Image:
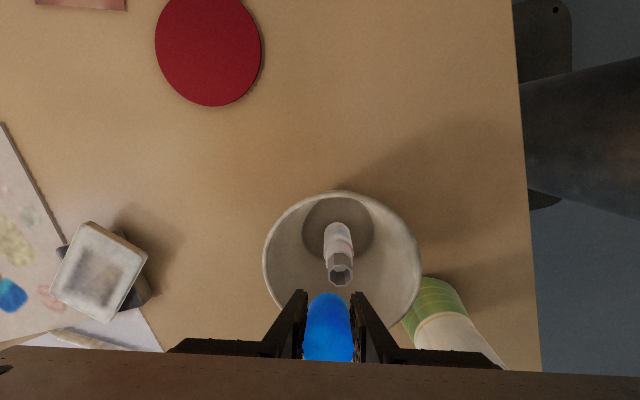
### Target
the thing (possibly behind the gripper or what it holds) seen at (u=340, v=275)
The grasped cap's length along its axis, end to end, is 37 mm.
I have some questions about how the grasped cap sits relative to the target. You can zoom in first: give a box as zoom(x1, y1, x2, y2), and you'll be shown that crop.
zoom(210, 220, 380, 390)
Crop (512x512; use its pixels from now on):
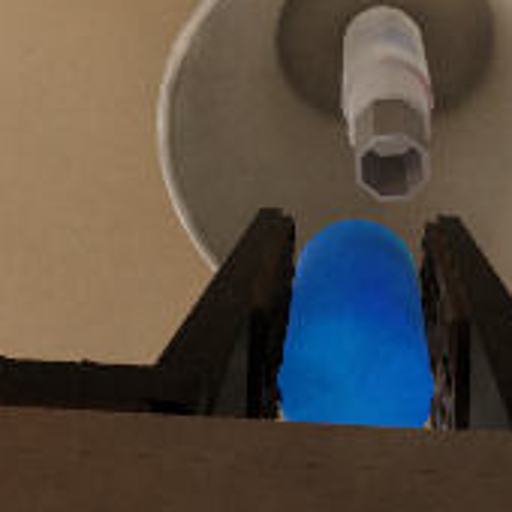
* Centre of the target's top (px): (392, 168)
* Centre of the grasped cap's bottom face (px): (356, 278)
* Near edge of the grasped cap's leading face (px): (353, 218)
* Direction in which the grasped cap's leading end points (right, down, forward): [0.03, -0.06, 1.00]
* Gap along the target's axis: 36.2 mm
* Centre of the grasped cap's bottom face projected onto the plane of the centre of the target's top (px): (356, 179)
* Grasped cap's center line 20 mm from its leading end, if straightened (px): (356, 353)
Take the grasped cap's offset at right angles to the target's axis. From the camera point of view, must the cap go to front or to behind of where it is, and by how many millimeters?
To front, 2.8 mm
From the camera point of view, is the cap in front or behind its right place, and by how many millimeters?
Behind, 2.8 mm
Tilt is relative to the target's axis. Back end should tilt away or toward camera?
away
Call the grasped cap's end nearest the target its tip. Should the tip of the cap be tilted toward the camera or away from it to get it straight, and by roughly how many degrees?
Toward the camera, 11°
